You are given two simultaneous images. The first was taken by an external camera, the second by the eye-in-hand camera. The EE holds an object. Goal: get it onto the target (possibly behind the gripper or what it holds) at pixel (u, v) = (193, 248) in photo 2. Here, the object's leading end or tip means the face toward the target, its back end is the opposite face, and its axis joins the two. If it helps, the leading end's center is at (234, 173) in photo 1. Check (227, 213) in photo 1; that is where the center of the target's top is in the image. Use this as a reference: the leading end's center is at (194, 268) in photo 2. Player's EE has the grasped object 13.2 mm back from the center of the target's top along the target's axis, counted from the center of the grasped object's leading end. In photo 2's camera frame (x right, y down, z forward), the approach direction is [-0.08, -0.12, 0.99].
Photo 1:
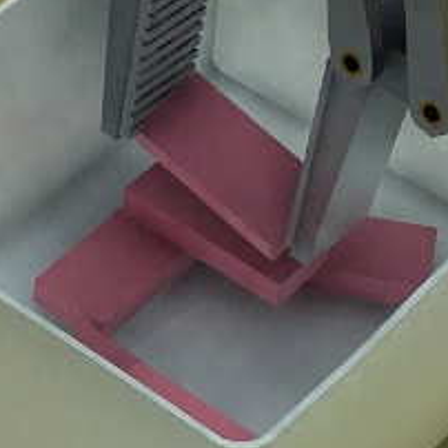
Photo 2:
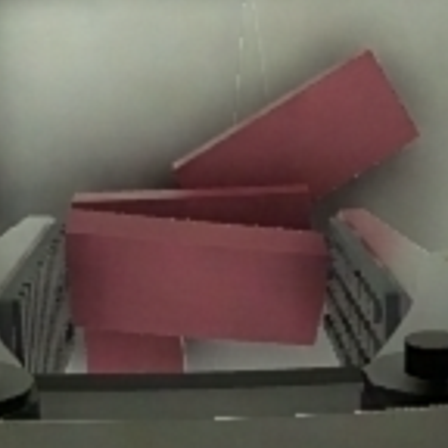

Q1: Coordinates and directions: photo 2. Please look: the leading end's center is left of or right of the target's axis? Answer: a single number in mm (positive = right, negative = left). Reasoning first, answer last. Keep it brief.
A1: Leading end at (194, 268), target at (193, 248)
Gap along the axis ≈ 13.2 mm
Pushed straight on, it lands at (195, 248)
Its miss has a component of 2.3 px right
Scale that way ≈ 5.26 px/mm
Offset = 2.3 / 5.26 = 0.4 mm
Final answer: 0.4

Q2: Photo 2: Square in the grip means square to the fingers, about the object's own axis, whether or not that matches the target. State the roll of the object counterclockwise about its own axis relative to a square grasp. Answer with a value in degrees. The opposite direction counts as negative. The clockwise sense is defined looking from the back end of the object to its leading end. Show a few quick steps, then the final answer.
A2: Across its leading end, its midline runs from (66, 256) to (319, 278)
Square in the fingers, that would run from (67, 270) to (321, 264)
So it's rolled about 8° clockwise
Final answer: -8

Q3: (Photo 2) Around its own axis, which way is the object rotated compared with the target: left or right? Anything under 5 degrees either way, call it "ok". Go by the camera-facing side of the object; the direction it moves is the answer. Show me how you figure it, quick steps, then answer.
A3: Across its leading end, its midline runs from (66, 256) to (319, 278)
Matched to the target, that would run from (67, 272) to (321, 261)
So it's rolled about 9° right
Final answer: right

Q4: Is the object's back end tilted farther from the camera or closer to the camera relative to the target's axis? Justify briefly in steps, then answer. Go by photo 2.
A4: If it were straight, the object would be seen about 17° from end-on
It's seen about 35° from end-on
Its back end leans 35 - 17 = 18° farther from the camera, so its leading end points closer to the camera
Final answer: farther

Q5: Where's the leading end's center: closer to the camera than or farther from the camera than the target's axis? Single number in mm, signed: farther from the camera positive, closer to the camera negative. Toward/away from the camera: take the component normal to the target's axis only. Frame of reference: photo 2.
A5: 0.0

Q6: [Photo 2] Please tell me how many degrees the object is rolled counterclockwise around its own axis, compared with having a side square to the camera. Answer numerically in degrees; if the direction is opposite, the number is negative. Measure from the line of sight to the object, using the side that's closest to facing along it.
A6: -7

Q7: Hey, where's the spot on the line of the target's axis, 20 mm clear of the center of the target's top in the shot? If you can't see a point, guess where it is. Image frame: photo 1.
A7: (236, 150)

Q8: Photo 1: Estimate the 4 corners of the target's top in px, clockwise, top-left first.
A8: (122, 188), (177, 143), (333, 238), (280, 286)

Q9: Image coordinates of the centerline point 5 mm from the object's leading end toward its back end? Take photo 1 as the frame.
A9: (232, 161)

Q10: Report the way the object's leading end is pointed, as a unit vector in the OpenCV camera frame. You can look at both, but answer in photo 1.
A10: [0.08, 0.52, 0.85]

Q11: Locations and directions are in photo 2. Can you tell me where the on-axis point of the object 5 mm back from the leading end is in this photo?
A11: (194, 284)

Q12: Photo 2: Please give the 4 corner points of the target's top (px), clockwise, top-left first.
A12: (70, 200), (311, 190), (314, 293), (78, 303)

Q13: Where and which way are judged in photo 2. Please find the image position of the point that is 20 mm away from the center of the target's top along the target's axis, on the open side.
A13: (191, 279)

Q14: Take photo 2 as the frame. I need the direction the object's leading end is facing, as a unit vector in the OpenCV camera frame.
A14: [-0.09, -0.43, 0.90]

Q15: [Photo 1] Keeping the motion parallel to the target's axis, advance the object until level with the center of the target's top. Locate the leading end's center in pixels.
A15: (229, 214)

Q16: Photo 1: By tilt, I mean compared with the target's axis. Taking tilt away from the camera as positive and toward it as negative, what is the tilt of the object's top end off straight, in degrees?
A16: -16°
